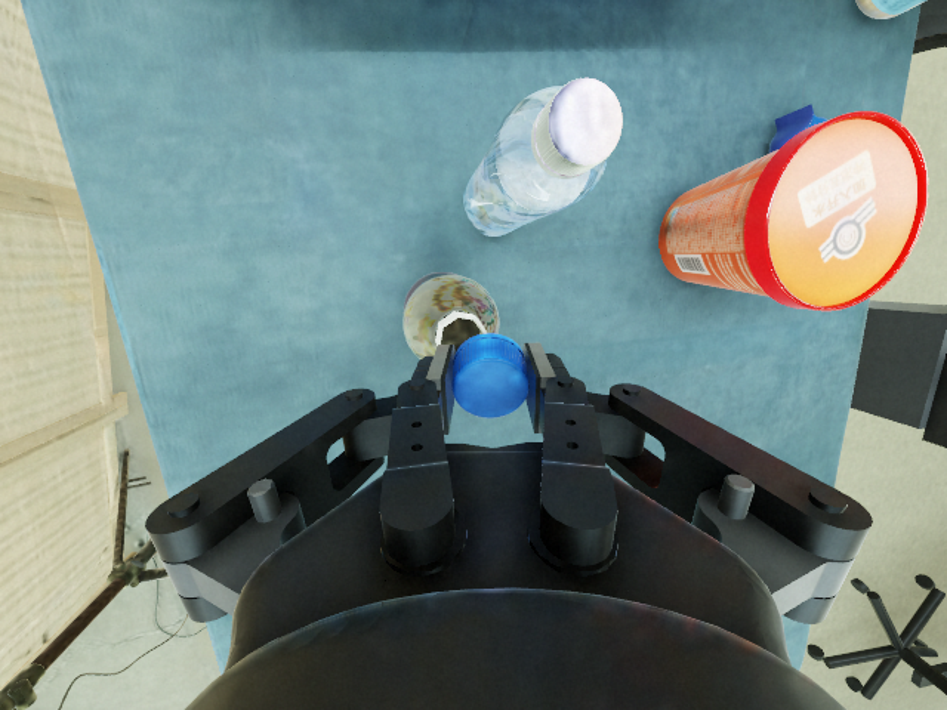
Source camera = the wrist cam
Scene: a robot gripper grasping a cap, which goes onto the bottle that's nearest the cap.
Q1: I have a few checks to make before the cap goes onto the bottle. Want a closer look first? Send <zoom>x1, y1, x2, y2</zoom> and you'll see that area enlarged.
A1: <zoom>390, 250, 540, 400</zoom>
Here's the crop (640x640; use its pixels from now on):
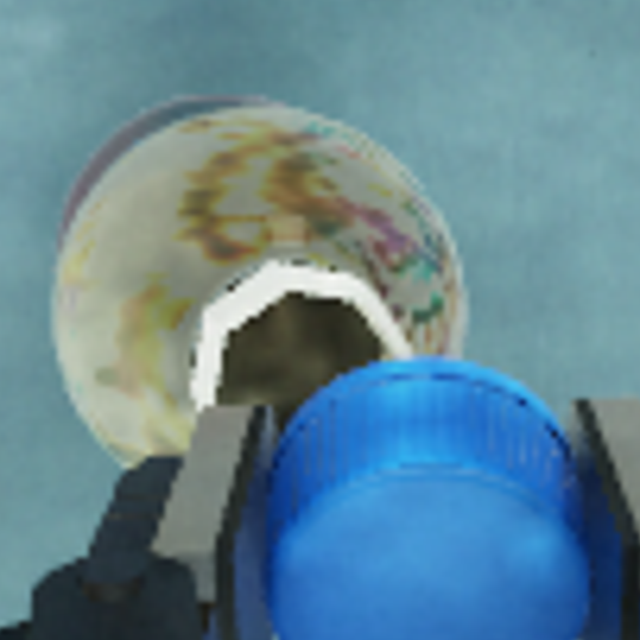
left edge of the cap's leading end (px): (267, 484)

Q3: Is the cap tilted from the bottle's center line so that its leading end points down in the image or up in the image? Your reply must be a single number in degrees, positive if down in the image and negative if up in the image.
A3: -19.1

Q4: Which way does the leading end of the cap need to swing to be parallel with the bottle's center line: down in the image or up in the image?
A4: down

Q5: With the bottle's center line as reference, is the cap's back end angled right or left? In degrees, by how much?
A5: 8.5° left

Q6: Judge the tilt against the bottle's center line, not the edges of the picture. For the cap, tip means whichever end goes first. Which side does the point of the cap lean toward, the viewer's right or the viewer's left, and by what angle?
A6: The viewer's right, 8.5°
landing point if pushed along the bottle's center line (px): (382, 441)
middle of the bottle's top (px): (309, 387)
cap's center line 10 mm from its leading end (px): (425, 550)

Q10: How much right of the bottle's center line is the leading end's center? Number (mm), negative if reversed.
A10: 8.3

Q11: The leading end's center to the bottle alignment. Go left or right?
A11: left

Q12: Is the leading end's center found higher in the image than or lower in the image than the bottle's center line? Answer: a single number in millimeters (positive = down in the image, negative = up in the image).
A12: 6.5

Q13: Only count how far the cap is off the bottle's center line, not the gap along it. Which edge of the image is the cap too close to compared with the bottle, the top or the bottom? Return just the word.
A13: bottom
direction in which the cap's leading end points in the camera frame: [0.01, -0.53, 0.85]
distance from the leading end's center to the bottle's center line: 10.5 mm
